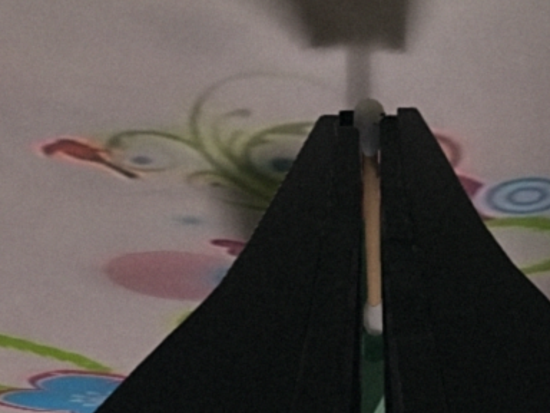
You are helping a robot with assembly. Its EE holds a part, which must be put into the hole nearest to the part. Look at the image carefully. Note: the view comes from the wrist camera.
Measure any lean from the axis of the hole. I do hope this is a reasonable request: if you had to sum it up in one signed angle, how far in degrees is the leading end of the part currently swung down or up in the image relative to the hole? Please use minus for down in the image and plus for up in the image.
-7°
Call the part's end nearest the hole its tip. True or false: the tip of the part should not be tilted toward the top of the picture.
False
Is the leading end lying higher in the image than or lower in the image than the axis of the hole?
Higher
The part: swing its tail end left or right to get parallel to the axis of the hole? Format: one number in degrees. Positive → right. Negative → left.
1
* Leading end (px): (375, 328)
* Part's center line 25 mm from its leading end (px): (373, 263)
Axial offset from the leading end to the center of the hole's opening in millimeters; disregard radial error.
Can't tell exactly from nearly end-on: about 0 to 10 mm. A side view would settle it.
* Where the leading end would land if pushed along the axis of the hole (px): (375, 329)
